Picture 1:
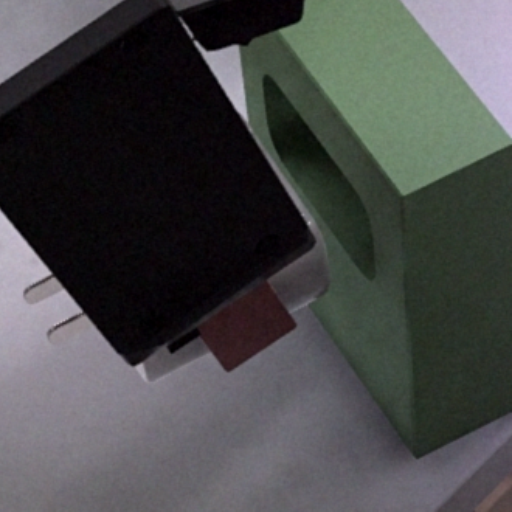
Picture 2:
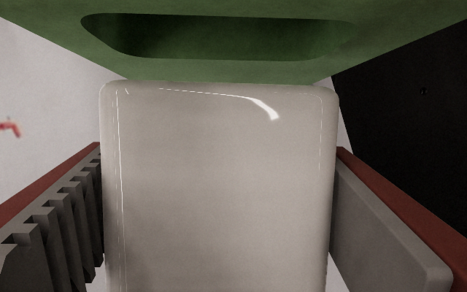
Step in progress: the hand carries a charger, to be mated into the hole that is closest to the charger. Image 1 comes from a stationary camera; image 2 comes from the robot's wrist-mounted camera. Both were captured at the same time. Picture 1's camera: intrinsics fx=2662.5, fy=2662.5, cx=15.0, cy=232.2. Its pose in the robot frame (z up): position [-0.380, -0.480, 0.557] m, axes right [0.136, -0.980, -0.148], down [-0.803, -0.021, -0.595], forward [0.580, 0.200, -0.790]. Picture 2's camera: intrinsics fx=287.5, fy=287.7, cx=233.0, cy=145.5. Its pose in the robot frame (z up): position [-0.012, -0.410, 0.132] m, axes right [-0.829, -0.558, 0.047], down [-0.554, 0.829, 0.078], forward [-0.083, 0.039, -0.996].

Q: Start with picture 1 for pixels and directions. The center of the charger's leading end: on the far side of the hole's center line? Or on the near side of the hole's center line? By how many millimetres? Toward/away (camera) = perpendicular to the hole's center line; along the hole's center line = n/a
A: far side, 0.6 mm

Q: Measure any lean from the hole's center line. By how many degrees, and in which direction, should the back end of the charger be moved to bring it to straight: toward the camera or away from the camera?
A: 3°, toward the camera

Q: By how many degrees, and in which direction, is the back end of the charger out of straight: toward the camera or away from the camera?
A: 3°, away from the camera

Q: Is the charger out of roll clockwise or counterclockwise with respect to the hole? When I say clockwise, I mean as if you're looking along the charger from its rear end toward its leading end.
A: clockwise

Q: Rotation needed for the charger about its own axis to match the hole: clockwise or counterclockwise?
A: counterclockwise

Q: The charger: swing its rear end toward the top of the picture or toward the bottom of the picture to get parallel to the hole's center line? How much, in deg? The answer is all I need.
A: up, 1°
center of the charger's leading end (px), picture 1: (283, 195)
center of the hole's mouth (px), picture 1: (318, 177)
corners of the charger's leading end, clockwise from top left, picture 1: (229, 92), (328, 235), (337, 299), (242, 158)
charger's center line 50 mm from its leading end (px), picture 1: (91, 292)
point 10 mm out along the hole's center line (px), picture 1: (280, 195)
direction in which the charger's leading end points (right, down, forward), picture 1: [0.89, -0.45, 0.10]
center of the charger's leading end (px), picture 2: (221, 86)
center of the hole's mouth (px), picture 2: (222, 43)
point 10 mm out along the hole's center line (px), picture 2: (221, 90)
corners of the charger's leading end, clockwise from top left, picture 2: (86, 76), (352, 85), (303, 92), (129, 87)
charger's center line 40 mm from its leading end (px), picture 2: (218, 256)
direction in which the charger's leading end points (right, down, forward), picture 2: [0.02, -0.99, -0.13]
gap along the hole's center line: 9.1 mm
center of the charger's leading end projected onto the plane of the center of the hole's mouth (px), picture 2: (221, 44)
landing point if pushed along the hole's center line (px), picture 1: (318, 178)
